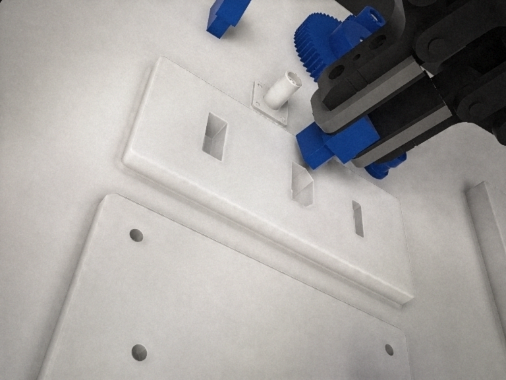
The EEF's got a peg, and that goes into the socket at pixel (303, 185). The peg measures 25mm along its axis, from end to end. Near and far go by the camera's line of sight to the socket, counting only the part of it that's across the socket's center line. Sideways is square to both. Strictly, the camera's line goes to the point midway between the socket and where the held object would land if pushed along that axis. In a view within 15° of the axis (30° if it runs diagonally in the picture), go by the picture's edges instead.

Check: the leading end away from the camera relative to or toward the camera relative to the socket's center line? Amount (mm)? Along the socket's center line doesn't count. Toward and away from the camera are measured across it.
9.0 mm away
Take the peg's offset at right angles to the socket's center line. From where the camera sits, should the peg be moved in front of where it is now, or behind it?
in front
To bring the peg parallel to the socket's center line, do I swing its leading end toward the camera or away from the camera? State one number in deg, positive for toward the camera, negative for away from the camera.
-20
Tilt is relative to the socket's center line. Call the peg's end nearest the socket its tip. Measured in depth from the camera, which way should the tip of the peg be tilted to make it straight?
Away from the camera
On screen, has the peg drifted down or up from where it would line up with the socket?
Up
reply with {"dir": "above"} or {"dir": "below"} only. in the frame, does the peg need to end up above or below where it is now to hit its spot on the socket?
{"dir": "below"}
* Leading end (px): (305, 154)
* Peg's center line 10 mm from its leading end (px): (327, 138)
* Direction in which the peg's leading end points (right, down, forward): [-0.77, 0.56, 0.32]
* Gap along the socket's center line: 3.9 mm
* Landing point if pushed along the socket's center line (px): (299, 160)
